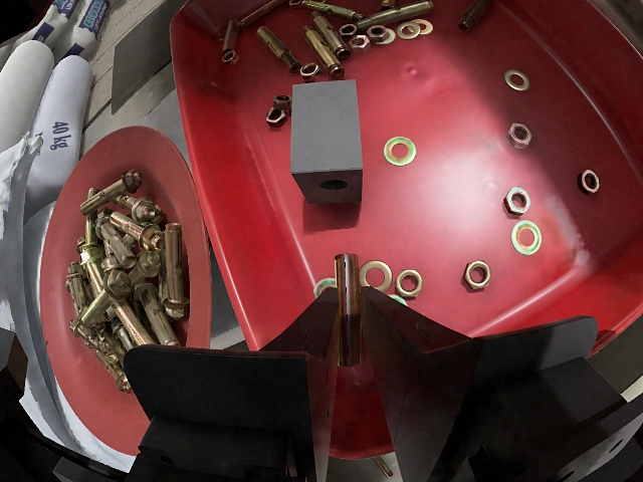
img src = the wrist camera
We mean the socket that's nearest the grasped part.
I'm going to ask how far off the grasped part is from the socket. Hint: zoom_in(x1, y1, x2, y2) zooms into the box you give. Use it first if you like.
zoom_in(240, 160, 440, 360)
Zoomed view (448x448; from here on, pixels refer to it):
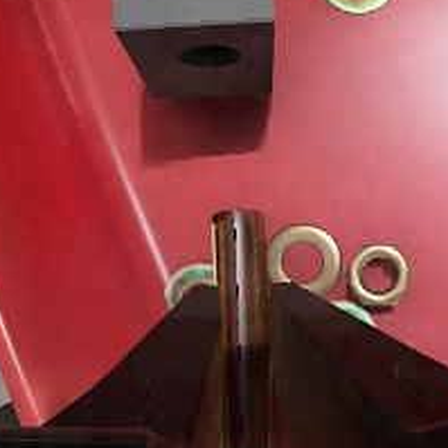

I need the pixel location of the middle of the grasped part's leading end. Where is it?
(237, 215)

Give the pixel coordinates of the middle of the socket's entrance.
(210, 56)

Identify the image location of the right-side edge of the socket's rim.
(241, 55)

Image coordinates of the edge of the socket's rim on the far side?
(210, 67)

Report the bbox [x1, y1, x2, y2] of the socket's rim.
[178, 45, 241, 67]

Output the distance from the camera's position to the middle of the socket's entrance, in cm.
11.9 cm

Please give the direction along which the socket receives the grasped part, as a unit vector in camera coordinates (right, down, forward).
[-0.02, -0.99, 0.17]

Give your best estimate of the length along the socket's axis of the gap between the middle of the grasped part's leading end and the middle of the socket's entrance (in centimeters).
2.84

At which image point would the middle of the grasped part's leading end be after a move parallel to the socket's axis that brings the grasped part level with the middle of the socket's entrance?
(232, 62)

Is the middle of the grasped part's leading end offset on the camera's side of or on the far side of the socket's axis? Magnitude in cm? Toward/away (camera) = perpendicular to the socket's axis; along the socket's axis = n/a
0.36 cm to the far side

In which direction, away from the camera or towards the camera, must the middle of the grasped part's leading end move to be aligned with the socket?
towards

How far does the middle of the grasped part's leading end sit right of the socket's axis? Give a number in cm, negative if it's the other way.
0.40

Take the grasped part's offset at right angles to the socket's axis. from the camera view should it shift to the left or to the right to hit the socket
to the left

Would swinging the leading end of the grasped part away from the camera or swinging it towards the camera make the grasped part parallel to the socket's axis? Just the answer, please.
towards

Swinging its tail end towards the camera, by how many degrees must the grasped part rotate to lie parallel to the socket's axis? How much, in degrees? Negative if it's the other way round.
-7
